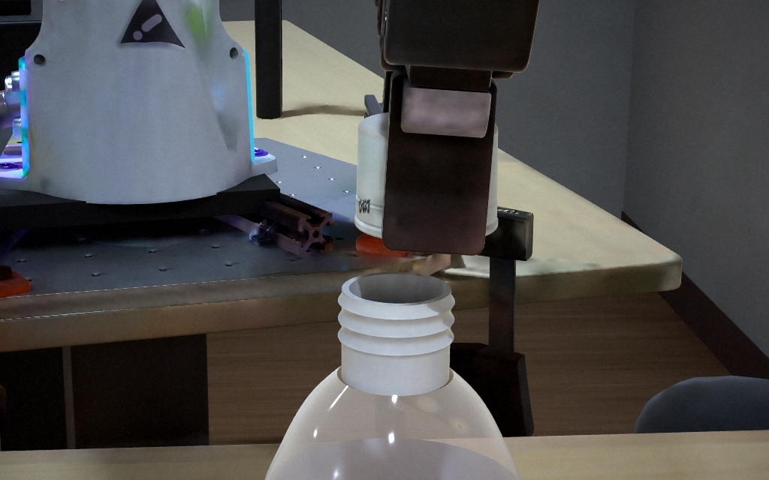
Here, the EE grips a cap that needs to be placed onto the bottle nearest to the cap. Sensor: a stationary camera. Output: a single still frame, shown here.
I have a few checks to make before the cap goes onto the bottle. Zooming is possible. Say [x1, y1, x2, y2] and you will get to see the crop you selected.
[320, 140, 590, 410]
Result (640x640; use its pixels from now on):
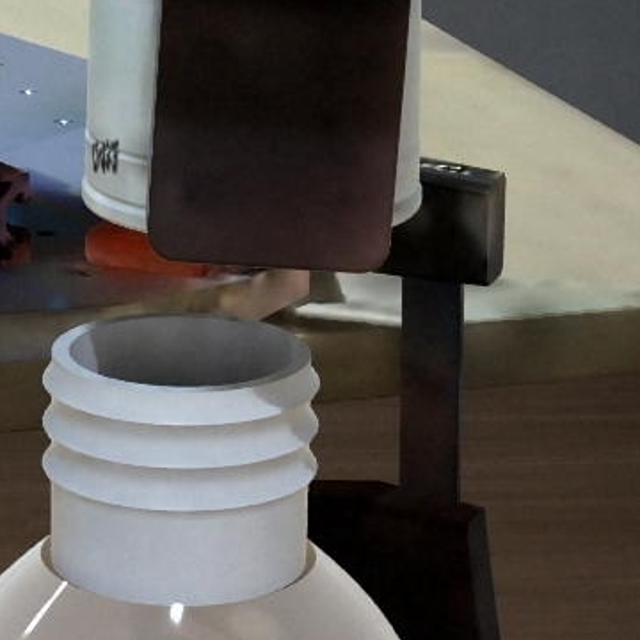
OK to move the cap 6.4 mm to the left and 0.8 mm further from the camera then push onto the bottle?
Yes. It's already straight, so go ahead.
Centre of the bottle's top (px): (181, 350)
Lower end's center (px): (251, 199)
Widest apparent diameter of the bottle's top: 260 px
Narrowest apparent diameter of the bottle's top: 80 px
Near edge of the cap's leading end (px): (251, 246)
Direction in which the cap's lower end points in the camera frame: [-0.01, 0.96, 0.27]
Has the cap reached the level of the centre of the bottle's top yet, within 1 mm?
No
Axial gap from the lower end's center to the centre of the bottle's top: 15.5 mm
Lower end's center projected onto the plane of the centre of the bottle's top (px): (247, 354)
